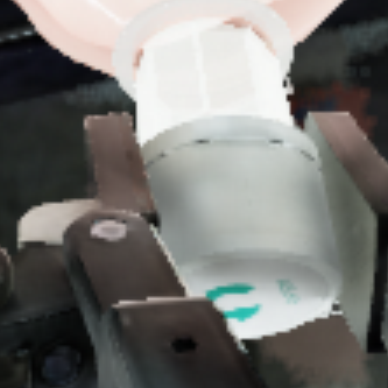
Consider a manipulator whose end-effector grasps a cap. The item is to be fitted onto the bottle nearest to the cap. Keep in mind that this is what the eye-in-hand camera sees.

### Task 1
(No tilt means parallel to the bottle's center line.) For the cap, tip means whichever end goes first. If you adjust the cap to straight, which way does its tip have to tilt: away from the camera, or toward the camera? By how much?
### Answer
Away from the camera, 4 degrees
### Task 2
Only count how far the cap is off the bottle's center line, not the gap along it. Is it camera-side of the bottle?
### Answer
Yes.
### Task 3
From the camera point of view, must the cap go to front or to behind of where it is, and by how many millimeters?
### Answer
To behind, 2.1 mm
